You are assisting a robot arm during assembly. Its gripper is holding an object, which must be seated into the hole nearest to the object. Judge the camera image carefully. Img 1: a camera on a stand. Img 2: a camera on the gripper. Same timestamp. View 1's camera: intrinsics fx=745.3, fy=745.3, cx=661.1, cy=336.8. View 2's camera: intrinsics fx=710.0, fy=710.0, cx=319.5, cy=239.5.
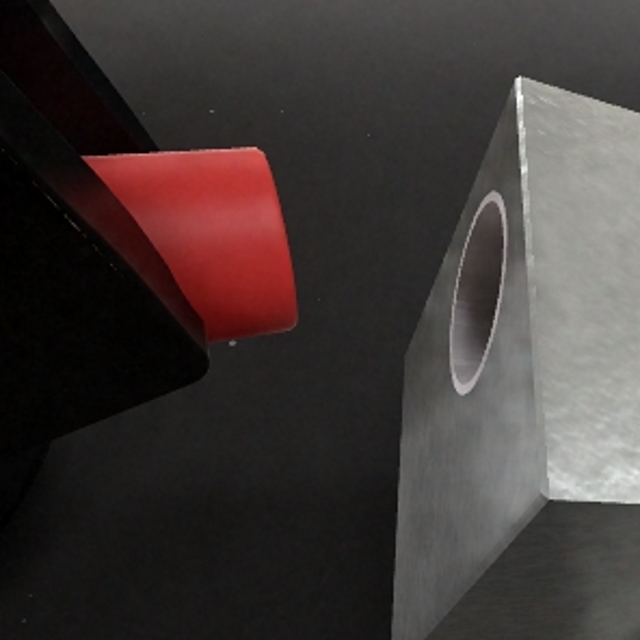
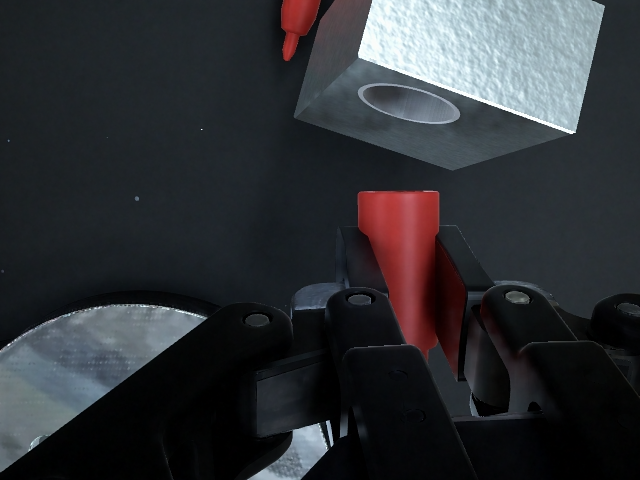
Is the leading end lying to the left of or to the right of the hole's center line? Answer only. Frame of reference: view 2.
Right
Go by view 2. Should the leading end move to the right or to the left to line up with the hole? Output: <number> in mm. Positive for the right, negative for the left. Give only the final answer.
-3
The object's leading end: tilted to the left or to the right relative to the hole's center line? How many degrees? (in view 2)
Left, 15°
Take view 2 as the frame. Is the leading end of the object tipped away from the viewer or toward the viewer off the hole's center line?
Toward
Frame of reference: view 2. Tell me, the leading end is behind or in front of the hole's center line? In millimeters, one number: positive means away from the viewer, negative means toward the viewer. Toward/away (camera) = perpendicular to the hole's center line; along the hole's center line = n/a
-4
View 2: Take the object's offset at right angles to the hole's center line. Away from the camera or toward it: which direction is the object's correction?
Away from the camera.
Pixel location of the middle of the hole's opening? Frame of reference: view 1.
[475, 292]
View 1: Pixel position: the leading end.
[278, 240]
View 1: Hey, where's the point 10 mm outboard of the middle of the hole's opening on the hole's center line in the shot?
[392, 278]
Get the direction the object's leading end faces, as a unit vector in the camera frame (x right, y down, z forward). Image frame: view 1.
[0.84, -0.18, 0.51]
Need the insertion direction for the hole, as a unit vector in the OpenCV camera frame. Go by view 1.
[0.88, 0.14, 0.45]
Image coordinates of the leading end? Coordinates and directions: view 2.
[398, 191]
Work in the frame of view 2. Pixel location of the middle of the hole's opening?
[408, 104]
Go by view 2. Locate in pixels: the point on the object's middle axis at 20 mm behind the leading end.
[398, 275]
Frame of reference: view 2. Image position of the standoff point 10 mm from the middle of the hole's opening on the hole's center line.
[398, 143]
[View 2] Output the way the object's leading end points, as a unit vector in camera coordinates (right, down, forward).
[-0.01, -1.00, -0.09]
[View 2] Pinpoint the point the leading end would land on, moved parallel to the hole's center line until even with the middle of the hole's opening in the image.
[421, 101]
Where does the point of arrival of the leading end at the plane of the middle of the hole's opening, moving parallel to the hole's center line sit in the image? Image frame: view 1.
[487, 277]
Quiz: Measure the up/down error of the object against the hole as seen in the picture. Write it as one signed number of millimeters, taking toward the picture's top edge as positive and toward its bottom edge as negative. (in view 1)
+2 mm
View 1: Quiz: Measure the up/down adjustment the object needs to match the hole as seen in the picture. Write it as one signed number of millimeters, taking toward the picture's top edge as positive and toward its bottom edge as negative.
-2 mm
